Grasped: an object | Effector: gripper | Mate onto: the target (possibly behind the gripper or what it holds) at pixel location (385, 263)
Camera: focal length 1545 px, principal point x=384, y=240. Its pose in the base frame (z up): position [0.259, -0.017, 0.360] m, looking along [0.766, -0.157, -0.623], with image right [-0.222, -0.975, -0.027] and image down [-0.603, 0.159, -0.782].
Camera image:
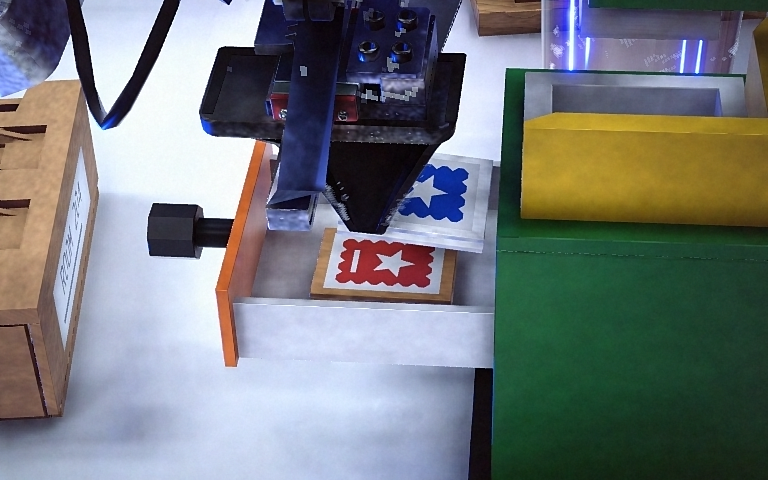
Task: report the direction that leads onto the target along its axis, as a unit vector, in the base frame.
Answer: [0.00, 0.00, -1.00]
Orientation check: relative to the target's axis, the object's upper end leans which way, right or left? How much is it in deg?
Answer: 4 deg right
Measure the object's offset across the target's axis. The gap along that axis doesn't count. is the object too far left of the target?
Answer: no
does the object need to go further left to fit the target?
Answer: yes
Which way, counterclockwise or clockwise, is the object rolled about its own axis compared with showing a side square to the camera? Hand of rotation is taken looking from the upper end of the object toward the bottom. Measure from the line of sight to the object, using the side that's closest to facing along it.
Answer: clockwise
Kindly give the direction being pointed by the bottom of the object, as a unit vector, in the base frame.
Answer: [0.21, 0.03, -0.98]
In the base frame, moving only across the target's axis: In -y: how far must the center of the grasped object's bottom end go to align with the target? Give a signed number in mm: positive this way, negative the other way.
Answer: -9.0
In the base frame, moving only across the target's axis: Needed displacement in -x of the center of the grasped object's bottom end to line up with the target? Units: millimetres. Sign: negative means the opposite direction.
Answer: -2.0
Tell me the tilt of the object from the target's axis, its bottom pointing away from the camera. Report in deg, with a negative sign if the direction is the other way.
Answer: 11
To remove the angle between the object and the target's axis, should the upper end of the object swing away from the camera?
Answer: yes
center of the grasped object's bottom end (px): x=415, y=203
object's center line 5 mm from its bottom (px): x=416, y=191
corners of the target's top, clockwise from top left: x=325, y=226, x=460, y=234, x=450, y=302, x=308, y=293
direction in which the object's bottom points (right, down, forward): [-0.05, 0.65, 0.76]
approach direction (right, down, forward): [0.03, 0.78, 0.62]
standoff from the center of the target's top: 22.1 mm
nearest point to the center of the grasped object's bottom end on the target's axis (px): x=383, y=204
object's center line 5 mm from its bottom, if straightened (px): x=415, y=189
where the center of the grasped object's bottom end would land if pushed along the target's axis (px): x=416, y=262
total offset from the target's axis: 9.3 mm
